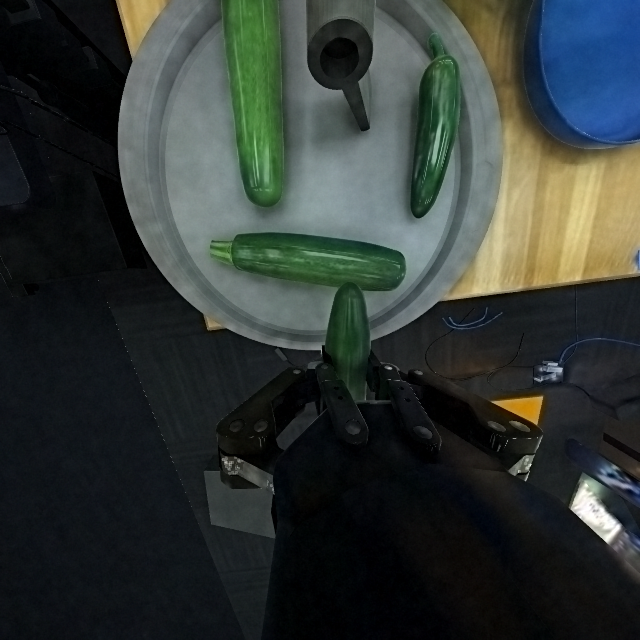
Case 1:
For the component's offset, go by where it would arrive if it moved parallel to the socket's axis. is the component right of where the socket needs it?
yes
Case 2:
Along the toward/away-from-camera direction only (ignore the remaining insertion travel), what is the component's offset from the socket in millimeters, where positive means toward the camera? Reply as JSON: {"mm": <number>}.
{"mm": 2.6}
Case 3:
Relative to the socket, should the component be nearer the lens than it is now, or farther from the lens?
Farther
